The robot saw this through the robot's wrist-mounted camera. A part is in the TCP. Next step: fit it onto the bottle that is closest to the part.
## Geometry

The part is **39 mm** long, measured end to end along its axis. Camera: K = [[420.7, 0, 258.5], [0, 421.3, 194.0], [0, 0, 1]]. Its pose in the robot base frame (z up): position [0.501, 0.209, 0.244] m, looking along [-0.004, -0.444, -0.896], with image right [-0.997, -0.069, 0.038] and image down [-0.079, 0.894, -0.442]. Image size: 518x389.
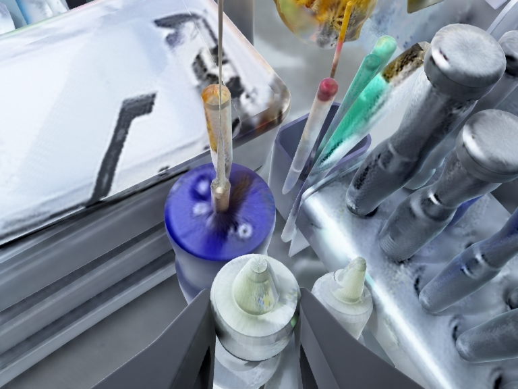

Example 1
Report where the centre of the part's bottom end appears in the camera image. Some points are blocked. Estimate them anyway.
(253, 320)
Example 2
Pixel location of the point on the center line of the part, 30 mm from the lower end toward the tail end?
(254, 279)
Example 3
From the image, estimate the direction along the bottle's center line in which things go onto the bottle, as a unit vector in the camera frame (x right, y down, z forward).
[-0.04, 0.44, 0.90]
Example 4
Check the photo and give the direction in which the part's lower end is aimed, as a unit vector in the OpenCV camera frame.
[-0.02, 0.55, 0.83]
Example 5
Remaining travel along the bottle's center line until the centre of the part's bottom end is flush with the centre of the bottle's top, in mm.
Can't tell exactly when looking along the axis: about 22 to 38 mm. A side view would help.
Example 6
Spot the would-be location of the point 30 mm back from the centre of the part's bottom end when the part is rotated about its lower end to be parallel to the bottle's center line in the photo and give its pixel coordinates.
(256, 296)
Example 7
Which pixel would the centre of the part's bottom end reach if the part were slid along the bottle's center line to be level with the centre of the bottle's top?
(251, 335)
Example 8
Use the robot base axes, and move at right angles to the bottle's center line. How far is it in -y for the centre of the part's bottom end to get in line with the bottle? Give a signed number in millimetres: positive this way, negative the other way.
0.7
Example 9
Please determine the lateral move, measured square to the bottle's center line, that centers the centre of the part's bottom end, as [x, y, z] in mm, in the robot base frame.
[3.7, -0.7, 0.0]
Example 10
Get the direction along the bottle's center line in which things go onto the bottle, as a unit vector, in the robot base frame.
[0.00, 0.00, -1.00]
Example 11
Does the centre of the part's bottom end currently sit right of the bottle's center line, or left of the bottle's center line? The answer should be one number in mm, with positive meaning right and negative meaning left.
3.7
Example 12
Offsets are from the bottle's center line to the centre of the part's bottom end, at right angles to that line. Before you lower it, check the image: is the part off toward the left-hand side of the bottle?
No
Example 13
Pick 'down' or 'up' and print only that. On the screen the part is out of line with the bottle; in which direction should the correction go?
up
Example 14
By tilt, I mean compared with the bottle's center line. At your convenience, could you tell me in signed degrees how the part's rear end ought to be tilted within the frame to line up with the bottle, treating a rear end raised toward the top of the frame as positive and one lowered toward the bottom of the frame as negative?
-7.4°
